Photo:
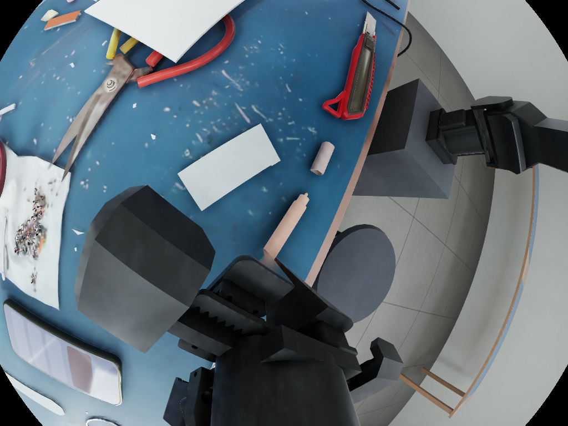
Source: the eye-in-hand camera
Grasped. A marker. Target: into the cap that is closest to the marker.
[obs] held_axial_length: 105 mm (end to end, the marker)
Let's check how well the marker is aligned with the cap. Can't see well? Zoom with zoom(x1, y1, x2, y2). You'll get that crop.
zoom(260, 140, 360, 240)
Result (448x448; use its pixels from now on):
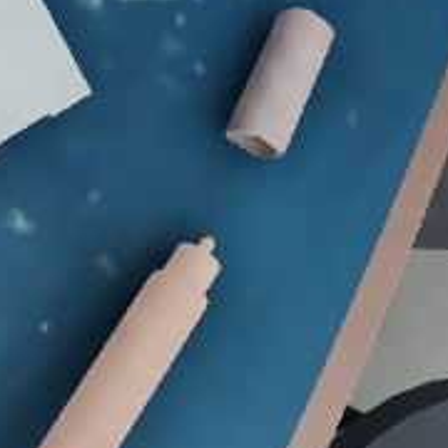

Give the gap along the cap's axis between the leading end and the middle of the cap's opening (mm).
20 mm

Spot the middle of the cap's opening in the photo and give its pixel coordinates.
(253, 144)

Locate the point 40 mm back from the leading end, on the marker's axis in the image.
(102, 410)

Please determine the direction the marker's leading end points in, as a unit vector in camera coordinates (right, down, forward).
[0.52, -0.80, 0.30]

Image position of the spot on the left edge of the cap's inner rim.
(230, 134)

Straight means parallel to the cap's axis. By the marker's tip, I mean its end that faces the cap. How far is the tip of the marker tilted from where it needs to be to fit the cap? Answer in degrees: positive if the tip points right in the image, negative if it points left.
+7°

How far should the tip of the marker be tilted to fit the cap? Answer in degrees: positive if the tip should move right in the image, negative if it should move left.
-7°

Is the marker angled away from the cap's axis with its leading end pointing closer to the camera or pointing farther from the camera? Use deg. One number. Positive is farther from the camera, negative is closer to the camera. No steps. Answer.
13

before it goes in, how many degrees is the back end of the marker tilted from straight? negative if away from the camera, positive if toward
+13°

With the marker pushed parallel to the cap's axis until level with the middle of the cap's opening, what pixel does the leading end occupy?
(251, 147)

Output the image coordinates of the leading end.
(211, 238)

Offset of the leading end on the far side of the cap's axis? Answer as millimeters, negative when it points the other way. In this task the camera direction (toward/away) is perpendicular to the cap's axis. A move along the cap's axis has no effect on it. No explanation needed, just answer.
2

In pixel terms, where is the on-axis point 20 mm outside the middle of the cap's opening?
(212, 235)
